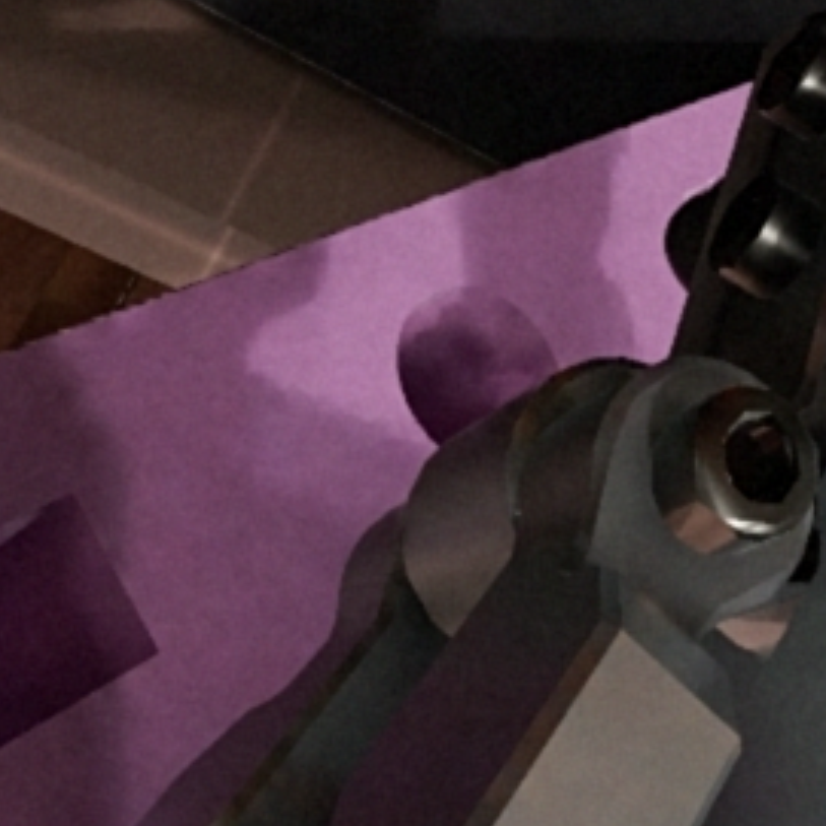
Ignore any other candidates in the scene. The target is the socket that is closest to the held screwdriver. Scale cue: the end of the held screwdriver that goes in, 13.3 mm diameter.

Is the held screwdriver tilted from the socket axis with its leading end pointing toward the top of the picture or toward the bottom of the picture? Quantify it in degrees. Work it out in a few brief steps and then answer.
Leading end at (712, 285)
10 mm back along its center line: (786, 202)
If it were straight, that would be at (796, 234)
The difference has a component of 33.0 px toward the top of the picture
At about 12.14 px/mm, that's 33.0 / 12.14 = 2.7 mm
Its back end leans asin(2.7 / 10) = 16° that way, so its leading end points toward the bottom of the picture
So: down, 16 deg
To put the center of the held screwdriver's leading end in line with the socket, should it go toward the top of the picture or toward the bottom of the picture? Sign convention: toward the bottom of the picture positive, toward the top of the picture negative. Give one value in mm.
-3.9
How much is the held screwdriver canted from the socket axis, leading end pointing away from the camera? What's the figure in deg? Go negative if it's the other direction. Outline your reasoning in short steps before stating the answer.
If it were straight, the held screwdriver would be seen about 52° from end-on
It's seen about 65° from end-on
Its back end leans 65 - 52 = 13° further from the camera, so its leading end points nearer to the camera
So: -13
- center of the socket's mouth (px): (483, 376)
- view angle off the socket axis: 43 deg
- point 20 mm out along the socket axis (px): (627, 285)
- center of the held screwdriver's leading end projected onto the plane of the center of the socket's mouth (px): (510, 408)
